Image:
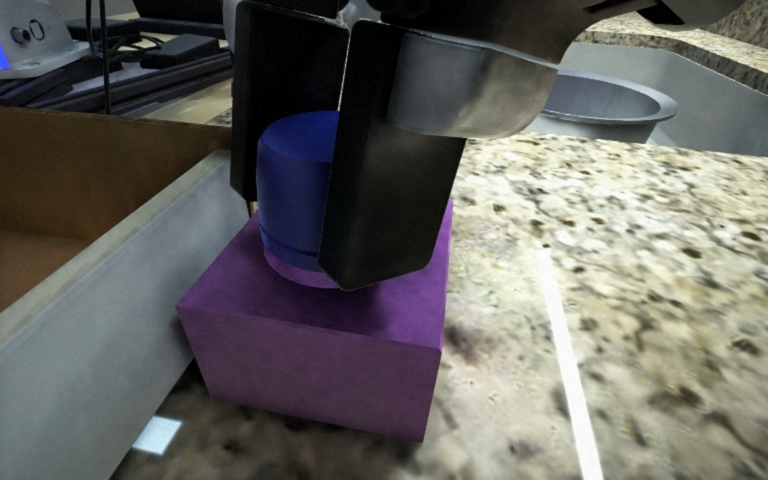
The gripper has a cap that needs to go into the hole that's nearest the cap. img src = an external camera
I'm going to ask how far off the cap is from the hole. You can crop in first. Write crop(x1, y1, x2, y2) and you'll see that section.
crop(200, 40, 520, 360)
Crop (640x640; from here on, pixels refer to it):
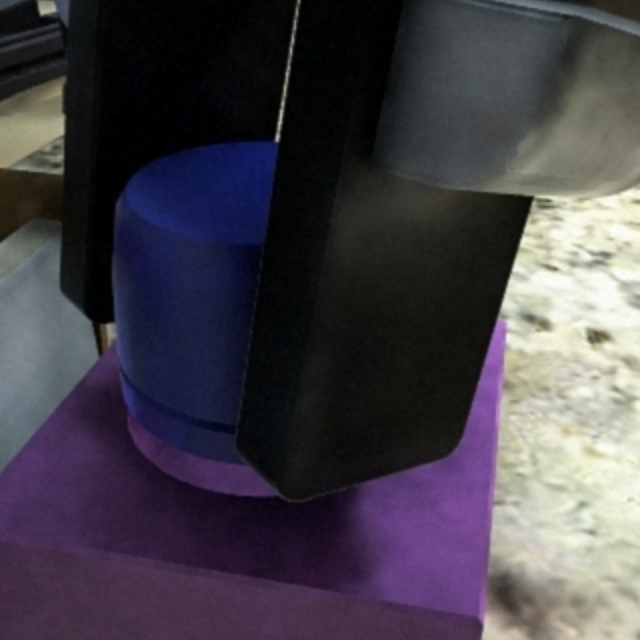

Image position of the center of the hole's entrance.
(270, 401)

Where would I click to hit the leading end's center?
(274, 377)

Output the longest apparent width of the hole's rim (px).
283 px

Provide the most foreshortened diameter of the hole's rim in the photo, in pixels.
165 px

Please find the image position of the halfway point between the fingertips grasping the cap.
(238, 373)

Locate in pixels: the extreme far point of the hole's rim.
(268, 329)

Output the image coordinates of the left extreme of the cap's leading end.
(124, 382)

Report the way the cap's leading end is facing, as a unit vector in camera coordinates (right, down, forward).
[-0.04, 0.80, 0.60]

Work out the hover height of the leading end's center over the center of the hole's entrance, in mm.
6.5 mm

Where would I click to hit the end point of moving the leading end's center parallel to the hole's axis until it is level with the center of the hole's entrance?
(276, 424)

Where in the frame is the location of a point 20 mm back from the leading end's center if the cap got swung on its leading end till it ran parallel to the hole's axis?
(269, 201)

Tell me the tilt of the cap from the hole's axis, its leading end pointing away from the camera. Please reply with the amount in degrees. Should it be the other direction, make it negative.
0

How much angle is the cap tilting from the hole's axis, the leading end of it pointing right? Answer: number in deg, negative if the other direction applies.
0

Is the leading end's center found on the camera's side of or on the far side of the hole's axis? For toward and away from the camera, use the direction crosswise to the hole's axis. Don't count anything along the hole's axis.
camera's side

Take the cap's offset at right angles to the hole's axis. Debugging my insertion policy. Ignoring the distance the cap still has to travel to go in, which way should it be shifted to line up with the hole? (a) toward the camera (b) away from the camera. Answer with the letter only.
b
